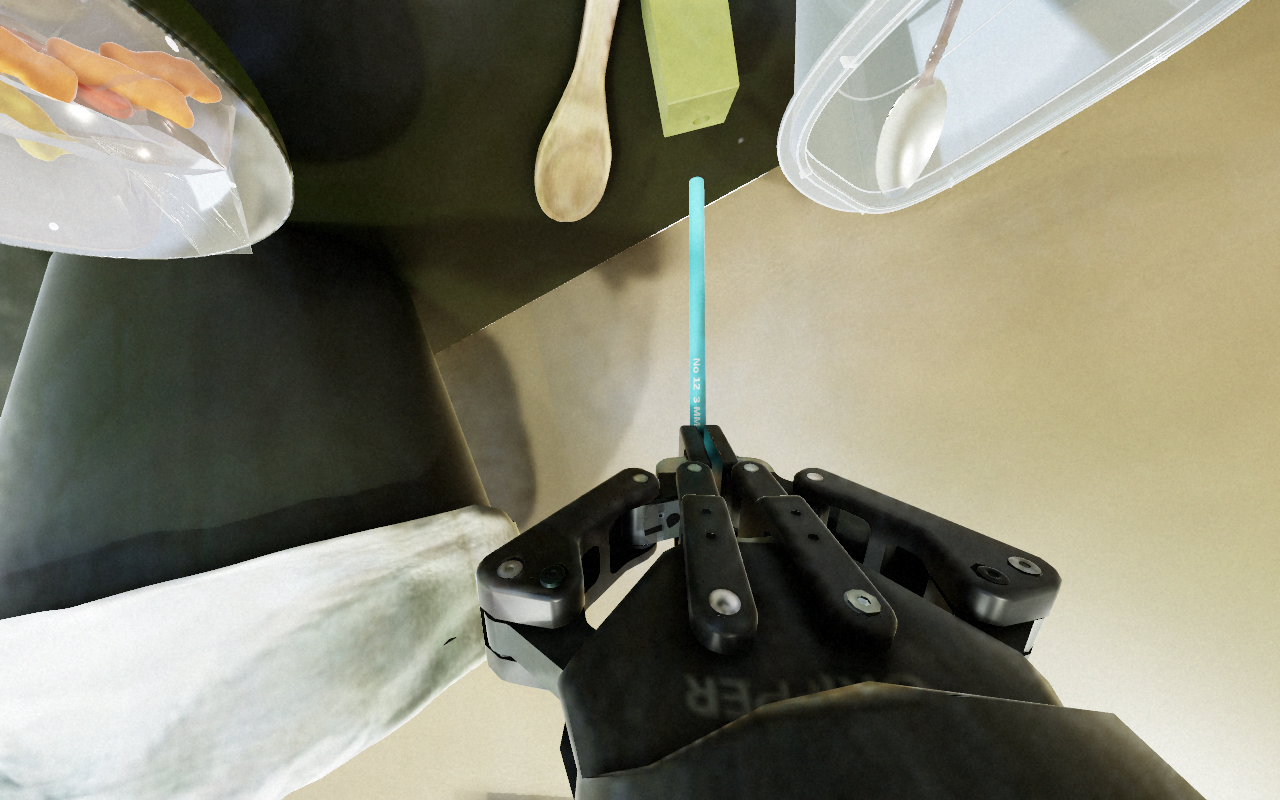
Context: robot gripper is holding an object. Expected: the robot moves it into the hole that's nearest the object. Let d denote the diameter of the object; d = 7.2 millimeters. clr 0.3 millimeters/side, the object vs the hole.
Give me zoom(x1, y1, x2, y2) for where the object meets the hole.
zoom(580, 80, 770, 270)
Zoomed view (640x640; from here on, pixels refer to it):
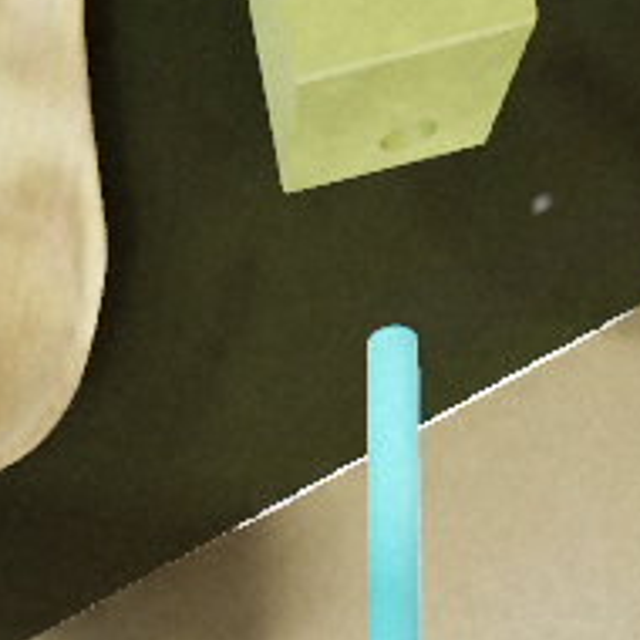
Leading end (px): (392, 339)
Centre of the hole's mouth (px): (408, 136)
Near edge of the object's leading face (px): (390, 321)
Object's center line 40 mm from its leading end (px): (394, 605)
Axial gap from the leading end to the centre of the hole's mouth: 24.2 mm
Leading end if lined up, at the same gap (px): (439, 326)
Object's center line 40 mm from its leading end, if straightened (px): (440, 627)
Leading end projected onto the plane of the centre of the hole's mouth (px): (360, 150)
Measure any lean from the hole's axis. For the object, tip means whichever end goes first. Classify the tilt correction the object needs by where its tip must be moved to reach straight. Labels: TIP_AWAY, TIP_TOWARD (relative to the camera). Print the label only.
TIP_TOWARD
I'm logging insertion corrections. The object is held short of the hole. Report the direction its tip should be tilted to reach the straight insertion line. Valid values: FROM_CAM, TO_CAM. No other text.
TO_CAM
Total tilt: 23°
